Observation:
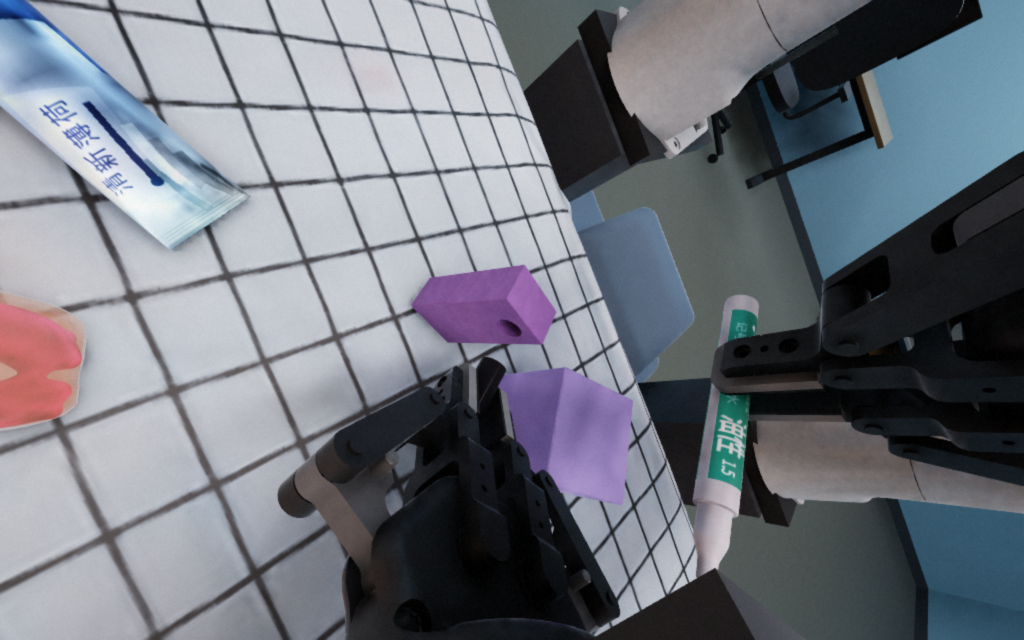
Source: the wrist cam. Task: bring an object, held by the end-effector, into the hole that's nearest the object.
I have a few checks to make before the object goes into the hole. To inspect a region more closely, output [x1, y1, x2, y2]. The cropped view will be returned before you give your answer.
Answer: [450, 270, 560, 380]
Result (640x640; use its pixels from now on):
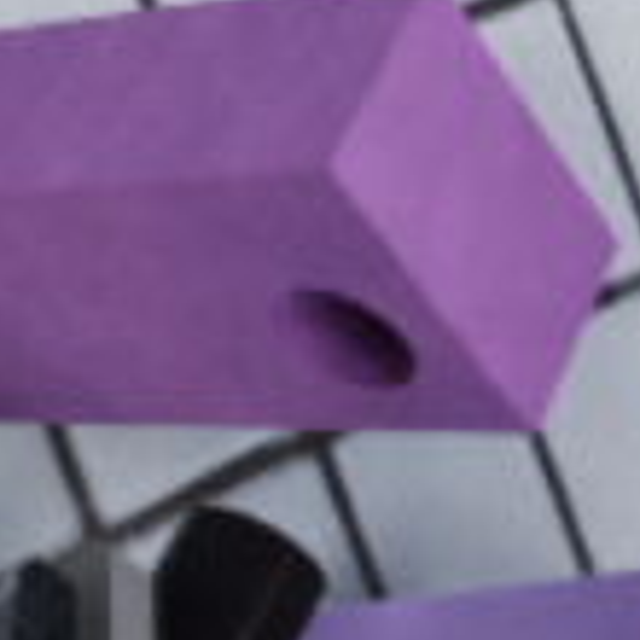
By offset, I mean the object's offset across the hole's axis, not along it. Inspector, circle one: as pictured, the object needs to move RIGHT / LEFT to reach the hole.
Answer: Left
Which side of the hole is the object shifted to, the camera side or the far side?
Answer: The camera side, 4.4 mm.
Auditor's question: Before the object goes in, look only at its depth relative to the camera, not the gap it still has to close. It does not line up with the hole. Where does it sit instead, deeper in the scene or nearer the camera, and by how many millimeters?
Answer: Nearer the camera, 4.4 mm
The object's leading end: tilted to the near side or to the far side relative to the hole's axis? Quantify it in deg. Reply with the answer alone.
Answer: 0.5° to the near side
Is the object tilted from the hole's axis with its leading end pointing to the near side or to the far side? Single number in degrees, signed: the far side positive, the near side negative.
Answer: -0.5
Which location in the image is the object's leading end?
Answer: (254, 551)
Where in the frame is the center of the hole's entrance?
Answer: (341, 339)
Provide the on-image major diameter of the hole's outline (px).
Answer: 162
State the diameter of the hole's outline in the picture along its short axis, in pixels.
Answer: 78
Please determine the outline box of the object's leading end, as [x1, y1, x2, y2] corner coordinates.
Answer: [180, 502, 328, 598]
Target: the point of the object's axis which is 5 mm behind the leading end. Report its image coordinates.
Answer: (230, 597)
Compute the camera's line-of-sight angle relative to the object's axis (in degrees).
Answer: 67.4
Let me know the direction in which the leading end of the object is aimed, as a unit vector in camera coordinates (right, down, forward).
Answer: [0.41, -0.77, 0.49]
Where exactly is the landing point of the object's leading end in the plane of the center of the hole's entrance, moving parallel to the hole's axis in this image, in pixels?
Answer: (366, 327)
